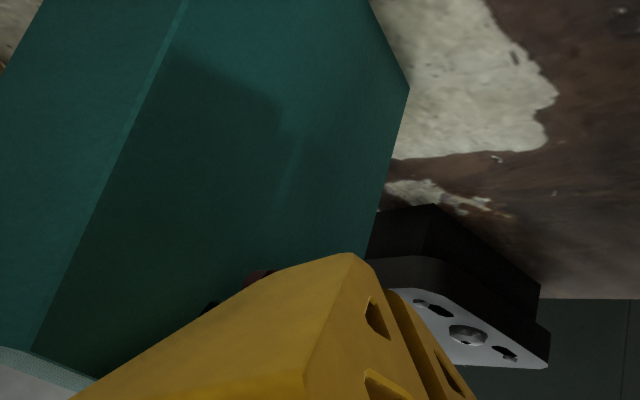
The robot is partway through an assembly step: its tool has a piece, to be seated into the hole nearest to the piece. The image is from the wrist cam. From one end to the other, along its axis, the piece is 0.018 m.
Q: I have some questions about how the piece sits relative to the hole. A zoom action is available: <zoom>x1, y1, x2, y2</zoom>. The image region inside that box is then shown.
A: <zoom>140, 180, 360, 400</zoom>
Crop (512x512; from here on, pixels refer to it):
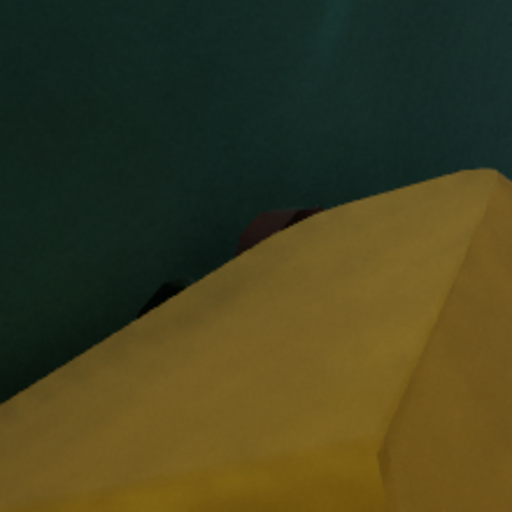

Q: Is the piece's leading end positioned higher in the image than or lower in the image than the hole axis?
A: Higher

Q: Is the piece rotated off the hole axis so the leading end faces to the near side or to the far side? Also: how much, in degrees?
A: 9° to the far side

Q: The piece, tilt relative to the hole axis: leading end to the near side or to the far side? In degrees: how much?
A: 9° to the far side

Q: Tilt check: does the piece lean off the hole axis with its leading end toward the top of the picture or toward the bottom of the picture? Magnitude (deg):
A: 7° down

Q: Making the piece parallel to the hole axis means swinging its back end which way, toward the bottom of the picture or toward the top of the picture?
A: Down

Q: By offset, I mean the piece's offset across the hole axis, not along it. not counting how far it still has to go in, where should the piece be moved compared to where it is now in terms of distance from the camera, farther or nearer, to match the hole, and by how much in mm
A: nearer, 0.8 mm

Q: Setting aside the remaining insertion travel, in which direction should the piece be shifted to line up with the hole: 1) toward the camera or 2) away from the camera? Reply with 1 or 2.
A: 1

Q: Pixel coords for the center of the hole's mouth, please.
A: [175, 358]

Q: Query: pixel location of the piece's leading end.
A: [278, 277]

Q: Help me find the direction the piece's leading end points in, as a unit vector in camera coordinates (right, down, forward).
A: [-0.80, 0.11, 0.59]

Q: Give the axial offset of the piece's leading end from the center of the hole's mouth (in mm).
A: 5.9

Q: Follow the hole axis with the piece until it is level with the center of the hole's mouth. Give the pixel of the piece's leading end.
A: [200, 265]

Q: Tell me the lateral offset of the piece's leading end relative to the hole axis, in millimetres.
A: 5.9
